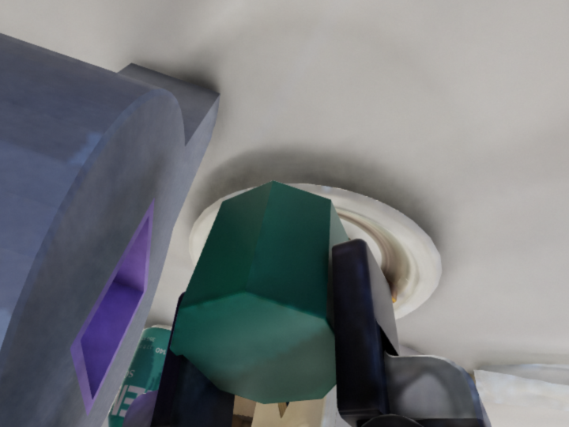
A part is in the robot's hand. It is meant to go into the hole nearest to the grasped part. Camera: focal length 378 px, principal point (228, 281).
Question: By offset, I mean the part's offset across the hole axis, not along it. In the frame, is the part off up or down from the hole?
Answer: up
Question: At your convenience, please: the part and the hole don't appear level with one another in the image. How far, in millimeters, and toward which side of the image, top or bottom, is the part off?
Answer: Toward the top, 17 mm
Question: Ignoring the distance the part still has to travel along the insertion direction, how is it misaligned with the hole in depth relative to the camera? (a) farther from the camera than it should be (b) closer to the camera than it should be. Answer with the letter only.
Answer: b
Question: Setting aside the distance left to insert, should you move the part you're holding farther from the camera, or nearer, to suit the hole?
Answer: Farther
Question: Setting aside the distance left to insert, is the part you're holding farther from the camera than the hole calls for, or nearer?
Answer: Nearer
